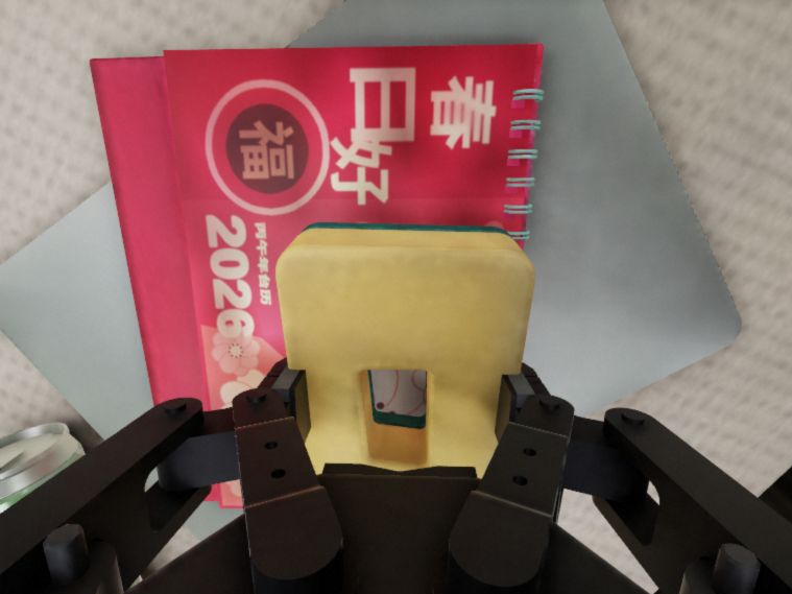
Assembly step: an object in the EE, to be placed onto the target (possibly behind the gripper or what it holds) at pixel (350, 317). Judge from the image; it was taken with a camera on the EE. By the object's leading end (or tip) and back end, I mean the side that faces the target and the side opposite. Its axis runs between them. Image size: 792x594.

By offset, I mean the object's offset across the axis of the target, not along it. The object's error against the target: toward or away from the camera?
Away
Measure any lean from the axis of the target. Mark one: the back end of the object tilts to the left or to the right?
right
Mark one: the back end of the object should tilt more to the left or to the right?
left
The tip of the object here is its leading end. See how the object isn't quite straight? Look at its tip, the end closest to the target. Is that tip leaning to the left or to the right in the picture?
Left
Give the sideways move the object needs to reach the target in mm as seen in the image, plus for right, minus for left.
-25.8 mm
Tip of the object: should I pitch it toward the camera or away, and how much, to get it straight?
Away, 7.4°
